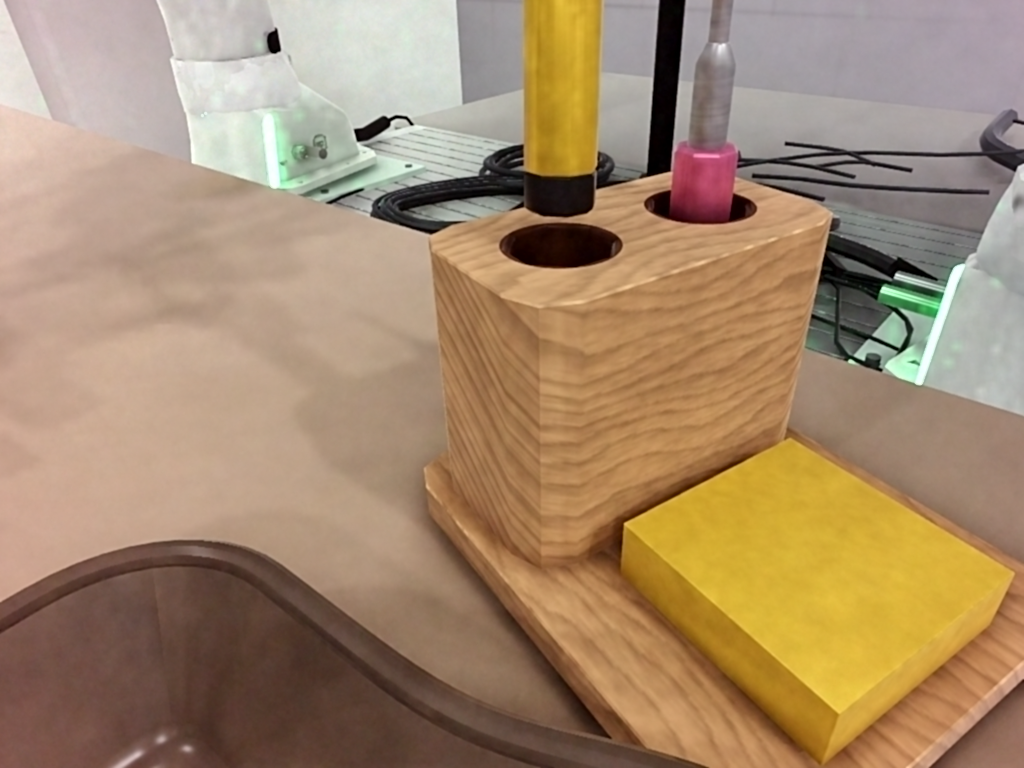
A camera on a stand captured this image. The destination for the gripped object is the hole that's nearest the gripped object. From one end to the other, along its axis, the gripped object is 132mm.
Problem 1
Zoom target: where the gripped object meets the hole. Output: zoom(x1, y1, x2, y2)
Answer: zoom(310, 0, 690, 380)
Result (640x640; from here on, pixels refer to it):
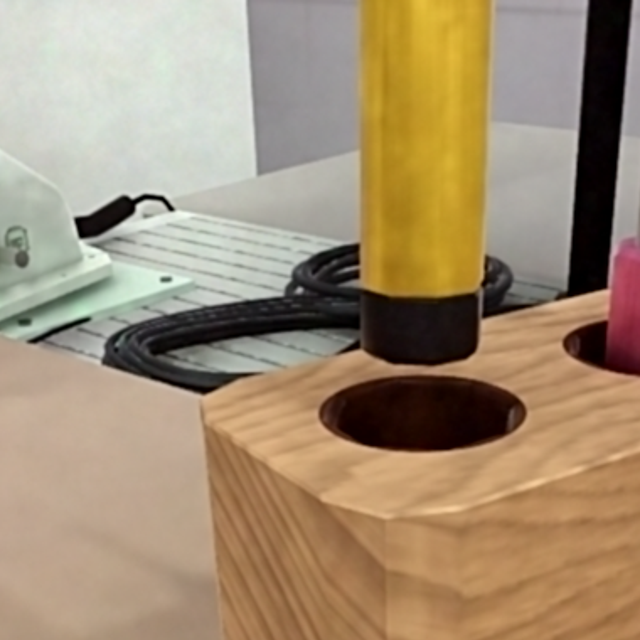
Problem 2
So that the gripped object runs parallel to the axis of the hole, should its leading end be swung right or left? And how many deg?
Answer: right, 1°
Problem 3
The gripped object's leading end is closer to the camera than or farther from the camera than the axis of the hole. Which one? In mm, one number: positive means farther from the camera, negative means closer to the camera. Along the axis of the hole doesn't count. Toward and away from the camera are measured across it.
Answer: -0.1
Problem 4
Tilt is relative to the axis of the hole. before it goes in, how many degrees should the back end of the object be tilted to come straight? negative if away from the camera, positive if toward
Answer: +5°
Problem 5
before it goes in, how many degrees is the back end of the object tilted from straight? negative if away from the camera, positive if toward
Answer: -5°
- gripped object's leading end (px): [420, 353]
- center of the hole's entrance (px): [422, 411]
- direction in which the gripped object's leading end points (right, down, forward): [0.01, 0.88, 0.47]
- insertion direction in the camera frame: [0.03, 0.84, 0.54]
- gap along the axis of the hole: 7.0 mm
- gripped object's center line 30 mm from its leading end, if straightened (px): [422, 64]
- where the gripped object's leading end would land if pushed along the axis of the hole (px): [420, 411]
